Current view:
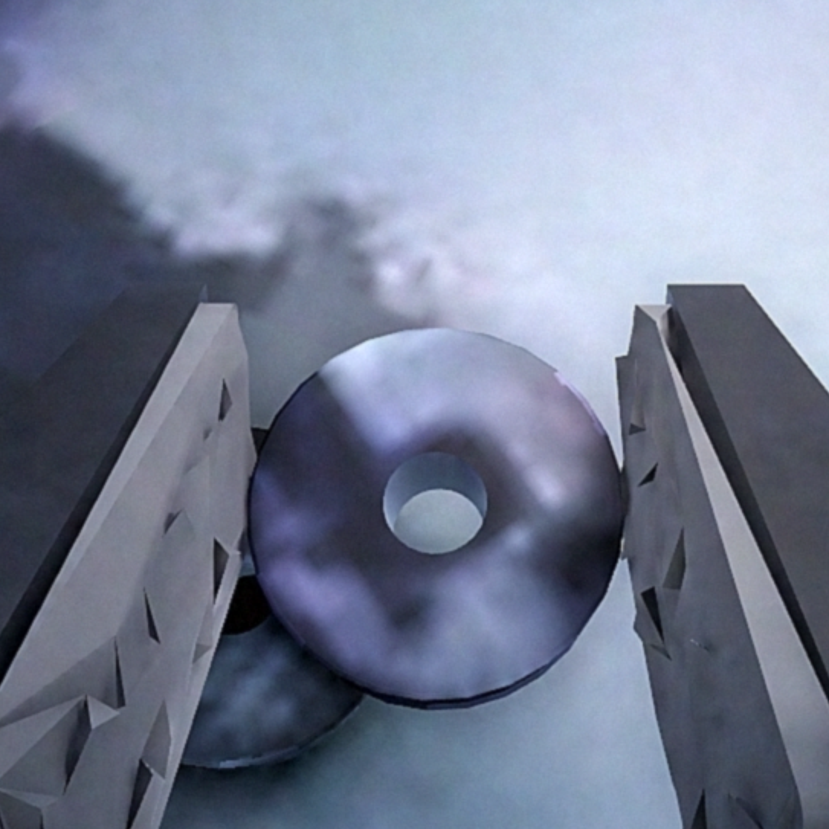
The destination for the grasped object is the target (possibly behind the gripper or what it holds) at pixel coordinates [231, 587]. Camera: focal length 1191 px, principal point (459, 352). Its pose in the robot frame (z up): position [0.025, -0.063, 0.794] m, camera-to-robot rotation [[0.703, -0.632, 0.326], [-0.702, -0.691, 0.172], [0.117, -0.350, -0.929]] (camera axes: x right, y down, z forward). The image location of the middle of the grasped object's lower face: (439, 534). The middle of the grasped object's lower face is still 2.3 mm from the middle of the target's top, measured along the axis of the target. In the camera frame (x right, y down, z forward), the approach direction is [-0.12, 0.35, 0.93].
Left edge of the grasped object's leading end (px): (269, 534)
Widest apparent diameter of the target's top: 356 px
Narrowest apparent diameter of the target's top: 335 px
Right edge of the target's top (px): (403, 590)
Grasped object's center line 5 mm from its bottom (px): (437, 517)
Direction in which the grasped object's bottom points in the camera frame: [0.01, 0.35, 0.94]
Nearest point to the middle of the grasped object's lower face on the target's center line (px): (229, 581)
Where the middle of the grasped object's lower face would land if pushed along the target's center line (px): (435, 541)
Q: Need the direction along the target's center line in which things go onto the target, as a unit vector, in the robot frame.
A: [0.00, 0.00, -1.00]
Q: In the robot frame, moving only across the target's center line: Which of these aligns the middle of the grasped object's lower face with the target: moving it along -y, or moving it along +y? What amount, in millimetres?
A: +y, 7 mm
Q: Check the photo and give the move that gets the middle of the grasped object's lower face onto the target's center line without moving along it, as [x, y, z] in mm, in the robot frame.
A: [-11.6, 7.0, 0.0]
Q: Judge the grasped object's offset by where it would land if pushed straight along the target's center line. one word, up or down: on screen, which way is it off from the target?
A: up
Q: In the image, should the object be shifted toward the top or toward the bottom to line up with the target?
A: Toward the bottom
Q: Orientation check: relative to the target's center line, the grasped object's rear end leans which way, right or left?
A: Left
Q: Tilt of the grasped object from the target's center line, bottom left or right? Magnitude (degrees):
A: Right, 7 deg
